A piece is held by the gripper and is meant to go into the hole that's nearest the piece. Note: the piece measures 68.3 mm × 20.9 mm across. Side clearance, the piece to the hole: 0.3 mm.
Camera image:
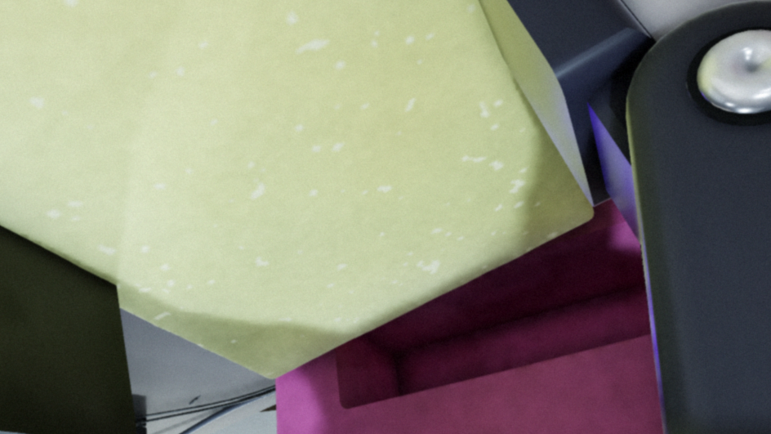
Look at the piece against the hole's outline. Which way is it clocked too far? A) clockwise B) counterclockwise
B

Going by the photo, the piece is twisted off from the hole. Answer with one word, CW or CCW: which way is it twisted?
CCW

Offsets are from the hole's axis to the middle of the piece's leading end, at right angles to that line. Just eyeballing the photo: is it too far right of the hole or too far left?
It's too far left.

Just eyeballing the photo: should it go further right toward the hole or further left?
It should go further right.

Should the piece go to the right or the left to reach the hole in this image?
The right

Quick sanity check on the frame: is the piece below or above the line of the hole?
Above

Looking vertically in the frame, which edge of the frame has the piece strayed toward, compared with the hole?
The top edge
